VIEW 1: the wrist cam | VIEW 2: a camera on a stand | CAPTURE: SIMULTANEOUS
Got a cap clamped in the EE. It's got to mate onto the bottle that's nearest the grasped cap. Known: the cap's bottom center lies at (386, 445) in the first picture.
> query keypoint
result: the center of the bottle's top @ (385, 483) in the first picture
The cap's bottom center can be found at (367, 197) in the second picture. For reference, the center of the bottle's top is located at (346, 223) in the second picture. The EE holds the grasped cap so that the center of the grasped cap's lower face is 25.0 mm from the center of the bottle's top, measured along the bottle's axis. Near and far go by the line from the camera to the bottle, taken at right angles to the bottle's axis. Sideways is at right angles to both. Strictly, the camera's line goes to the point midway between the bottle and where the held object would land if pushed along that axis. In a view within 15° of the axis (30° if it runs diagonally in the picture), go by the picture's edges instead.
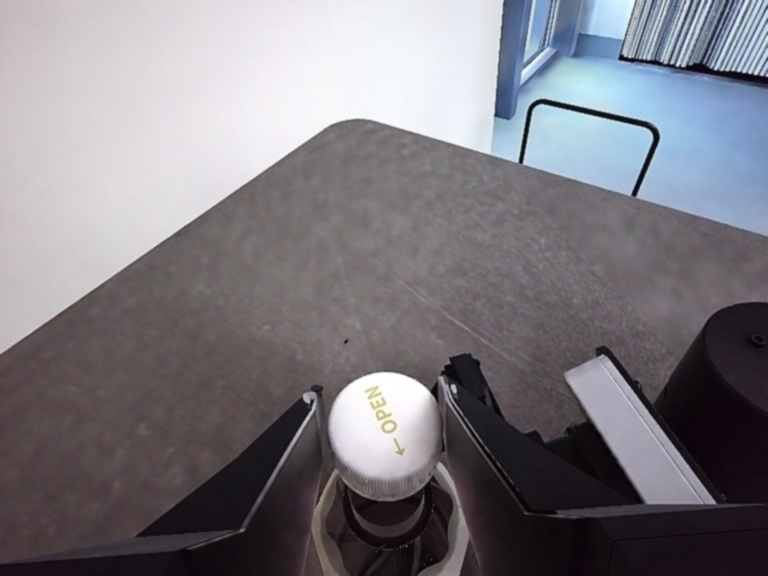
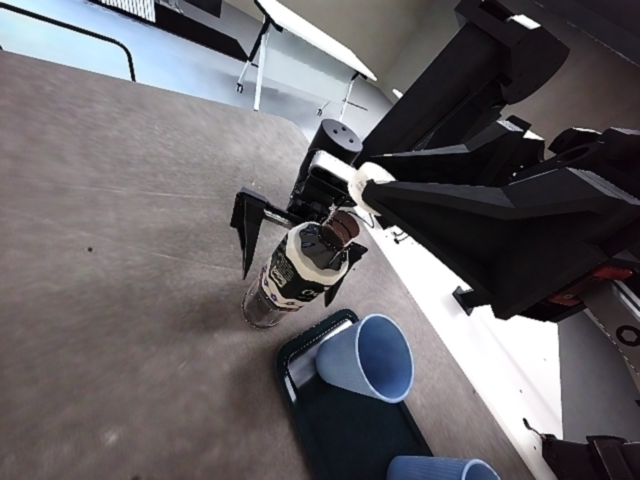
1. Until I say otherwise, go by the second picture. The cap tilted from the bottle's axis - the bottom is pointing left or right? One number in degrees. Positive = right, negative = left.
1
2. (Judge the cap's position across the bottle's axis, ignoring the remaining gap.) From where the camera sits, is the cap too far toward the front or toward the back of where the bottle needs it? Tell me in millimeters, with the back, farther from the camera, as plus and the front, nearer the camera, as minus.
+0.9 mm
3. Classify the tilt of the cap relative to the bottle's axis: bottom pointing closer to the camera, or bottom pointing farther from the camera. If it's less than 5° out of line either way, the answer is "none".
none
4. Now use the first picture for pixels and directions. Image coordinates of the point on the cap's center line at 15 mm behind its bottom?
(384, 420)
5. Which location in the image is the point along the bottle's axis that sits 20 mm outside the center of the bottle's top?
(382, 459)
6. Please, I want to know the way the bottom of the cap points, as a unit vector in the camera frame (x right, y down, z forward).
[0.04, 0.68, 0.74]
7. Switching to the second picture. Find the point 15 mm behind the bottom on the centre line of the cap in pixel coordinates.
(383, 179)
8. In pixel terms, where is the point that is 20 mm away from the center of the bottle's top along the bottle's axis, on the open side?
(364, 205)
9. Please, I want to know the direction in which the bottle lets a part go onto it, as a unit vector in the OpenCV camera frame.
[-0.49, 0.52, 0.70]
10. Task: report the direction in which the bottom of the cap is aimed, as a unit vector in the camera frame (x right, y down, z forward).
[-0.48, 0.54, 0.69]
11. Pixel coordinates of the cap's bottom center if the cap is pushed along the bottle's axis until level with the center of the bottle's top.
(344, 220)
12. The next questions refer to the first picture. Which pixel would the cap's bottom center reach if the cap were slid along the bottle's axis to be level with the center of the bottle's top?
(390, 476)
